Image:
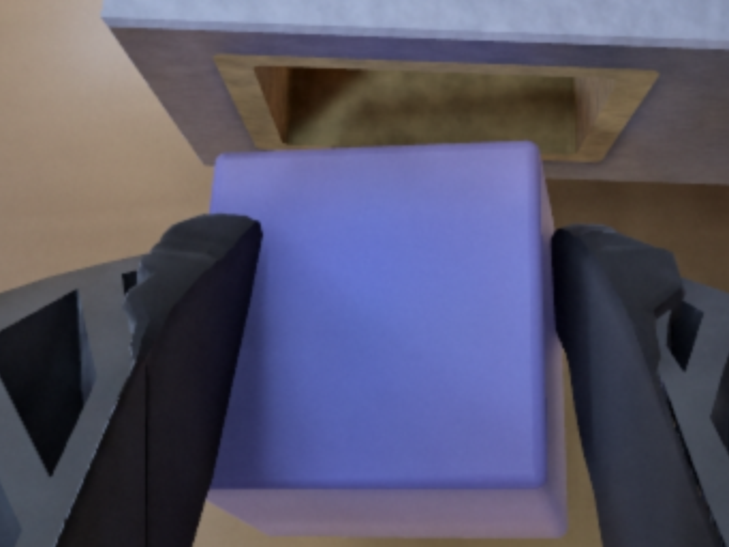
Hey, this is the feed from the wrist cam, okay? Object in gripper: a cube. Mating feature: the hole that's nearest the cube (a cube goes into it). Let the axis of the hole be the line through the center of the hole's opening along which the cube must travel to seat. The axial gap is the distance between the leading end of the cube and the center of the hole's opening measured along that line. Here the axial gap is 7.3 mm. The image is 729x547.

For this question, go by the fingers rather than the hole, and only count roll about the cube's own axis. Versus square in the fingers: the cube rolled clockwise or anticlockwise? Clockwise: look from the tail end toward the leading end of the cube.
Anticlockwise
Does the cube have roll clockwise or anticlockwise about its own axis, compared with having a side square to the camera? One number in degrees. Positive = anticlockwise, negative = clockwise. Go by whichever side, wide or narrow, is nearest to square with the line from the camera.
+11
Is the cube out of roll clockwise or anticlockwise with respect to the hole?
Anticlockwise
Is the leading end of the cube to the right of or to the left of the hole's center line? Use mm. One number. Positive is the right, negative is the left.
-3
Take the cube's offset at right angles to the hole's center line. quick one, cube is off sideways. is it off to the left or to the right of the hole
to the left
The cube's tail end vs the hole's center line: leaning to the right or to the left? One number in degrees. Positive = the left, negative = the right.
0
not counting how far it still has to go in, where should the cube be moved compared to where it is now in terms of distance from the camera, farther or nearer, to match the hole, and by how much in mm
nearer, 5 mm
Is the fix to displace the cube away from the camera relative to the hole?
No
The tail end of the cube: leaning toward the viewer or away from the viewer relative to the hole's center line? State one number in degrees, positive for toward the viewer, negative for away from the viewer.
+11
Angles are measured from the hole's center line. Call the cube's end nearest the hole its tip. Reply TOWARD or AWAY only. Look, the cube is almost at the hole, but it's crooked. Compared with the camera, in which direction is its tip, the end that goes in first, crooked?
AWAY
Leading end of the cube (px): (399,200)
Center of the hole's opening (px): (432,115)
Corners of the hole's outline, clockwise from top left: (251,65), (619,78), (575,155), (282,144)
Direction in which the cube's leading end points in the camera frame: [0.02, -0.84, 0.54]
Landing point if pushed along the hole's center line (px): (402,127)
